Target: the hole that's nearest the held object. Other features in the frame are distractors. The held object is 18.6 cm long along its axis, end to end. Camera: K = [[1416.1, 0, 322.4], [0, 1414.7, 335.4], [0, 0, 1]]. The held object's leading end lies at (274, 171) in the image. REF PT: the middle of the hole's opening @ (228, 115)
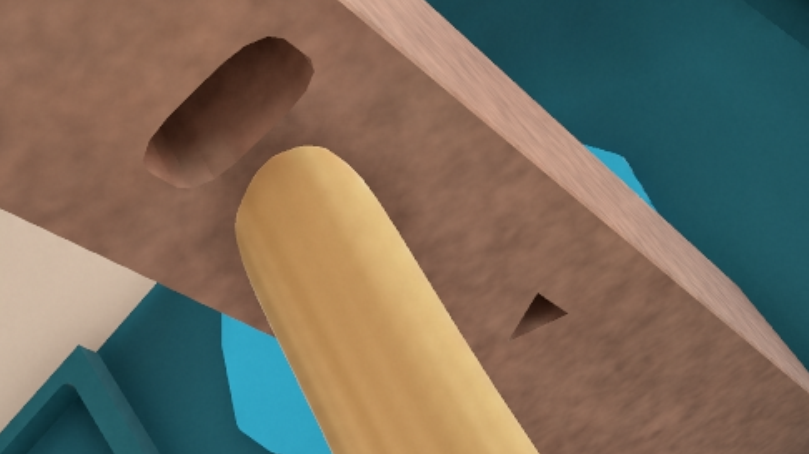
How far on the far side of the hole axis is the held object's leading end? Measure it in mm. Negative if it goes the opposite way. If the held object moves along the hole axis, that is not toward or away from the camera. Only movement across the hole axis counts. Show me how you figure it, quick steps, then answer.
Leading end at (274, 171), hole at (228, 115)
Gap along the axis ≈ 4.1 mm
Pushed straight in, it lands at (251, 133)
Its miss has a component of 27.8 px away from the camera
Scale that way ≈ 9.79 px/mm
Offset = 27.8 / 9.79 = 2.8 mm
=> +2.8
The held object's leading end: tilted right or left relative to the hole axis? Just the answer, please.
right
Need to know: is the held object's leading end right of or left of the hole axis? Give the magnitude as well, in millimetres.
0.7 mm right
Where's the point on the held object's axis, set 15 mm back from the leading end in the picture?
(353, 315)
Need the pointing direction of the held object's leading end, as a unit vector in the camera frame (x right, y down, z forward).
[-0.35, -0.68, 0.65]
